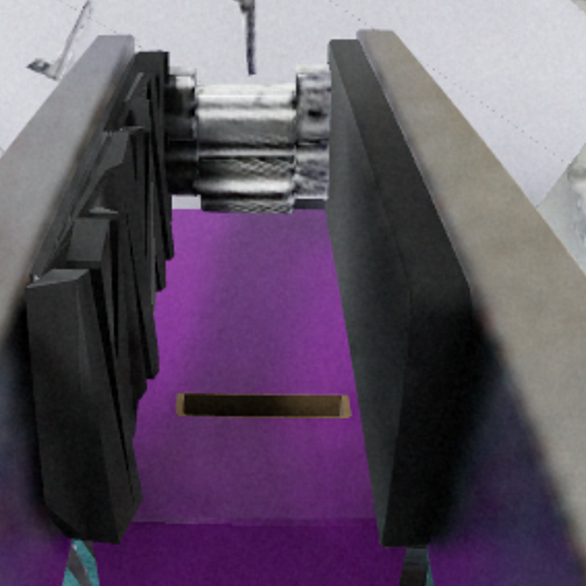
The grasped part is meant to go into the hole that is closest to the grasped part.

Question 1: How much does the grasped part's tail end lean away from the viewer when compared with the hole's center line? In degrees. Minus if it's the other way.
-5.7

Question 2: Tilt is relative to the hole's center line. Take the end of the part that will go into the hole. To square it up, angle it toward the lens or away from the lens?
Toward the lens

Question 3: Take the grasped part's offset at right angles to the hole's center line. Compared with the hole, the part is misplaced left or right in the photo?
Left

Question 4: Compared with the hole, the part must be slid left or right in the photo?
Right

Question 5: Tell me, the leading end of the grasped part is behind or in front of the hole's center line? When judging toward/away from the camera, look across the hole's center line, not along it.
behind

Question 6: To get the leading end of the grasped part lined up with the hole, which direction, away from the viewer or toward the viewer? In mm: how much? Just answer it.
toward, 2 mm

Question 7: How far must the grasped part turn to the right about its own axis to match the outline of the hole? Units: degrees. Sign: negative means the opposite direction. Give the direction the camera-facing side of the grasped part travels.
0.8

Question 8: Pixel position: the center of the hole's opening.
(263, 405)

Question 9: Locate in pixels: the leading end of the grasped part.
(247, 210)

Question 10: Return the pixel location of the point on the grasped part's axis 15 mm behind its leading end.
(246, 76)

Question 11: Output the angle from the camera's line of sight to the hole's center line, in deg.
53.5 deg

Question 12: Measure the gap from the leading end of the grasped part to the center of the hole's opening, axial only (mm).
24 mm

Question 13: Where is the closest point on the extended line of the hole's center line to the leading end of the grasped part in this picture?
(267, 217)

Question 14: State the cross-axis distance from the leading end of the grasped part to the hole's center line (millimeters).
3 mm
